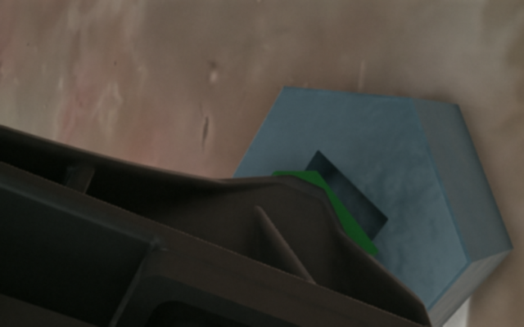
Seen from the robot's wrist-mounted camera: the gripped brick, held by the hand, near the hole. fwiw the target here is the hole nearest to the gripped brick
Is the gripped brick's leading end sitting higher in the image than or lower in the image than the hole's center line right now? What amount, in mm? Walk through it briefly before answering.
Leading end at (316, 243), hole at (324, 221)
Gap along the axis ≈ 6.9 mm
Pushed straight in, it lands at (329, 240)
Its miss has a component of 19.7 px toward the bottom of the picture
Scale that way ≈ 3.18 px/mm
Offset = 19.7 / 3.18 = 6.2 mm
Answer: Lower, 6.2 mm

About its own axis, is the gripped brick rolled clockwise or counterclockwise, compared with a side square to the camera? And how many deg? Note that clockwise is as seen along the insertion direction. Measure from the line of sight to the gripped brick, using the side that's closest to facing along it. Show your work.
Across its leading end, its midline runs from (289, 204) to (346, 285)
Square to the camera, that would run from (308, 192) to (324, 295)
So it's rolled about 33° counterclockwise
Answer: Counterclockwise, 33 deg

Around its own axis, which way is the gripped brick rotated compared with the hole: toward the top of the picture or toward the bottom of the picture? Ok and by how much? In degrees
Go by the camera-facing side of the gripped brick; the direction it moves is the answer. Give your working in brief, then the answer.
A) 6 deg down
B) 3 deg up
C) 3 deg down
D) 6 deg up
Across its leading end, its midline runs from (289, 204) to (346, 285)
Matched to the hole, that would run from (286, 208) to (349, 281)
So it's rolled about 6° toward the bottom of the picture
Answer: A

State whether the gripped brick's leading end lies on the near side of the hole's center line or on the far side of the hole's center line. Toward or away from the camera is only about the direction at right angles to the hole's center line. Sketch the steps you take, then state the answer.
Leading end at (316, 243), hole at (324, 221)
Gap along the axis ≈ 6.9 mm
Pushed straight in, it lands at (329, 240)
Its miss has a component of 1.8 px to the near side
Scale that way ≈ 2.54 px/mm
Offset = 1.8 / 2.54 = 0.7 mm
Answer: Near side
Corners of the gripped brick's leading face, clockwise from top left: (316, 170), (379, 251), (316, 316), (263, 236)
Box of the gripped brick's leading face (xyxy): [263, 170, 379, 316]
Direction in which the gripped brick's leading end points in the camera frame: [0.70, 0.00, 0.72]
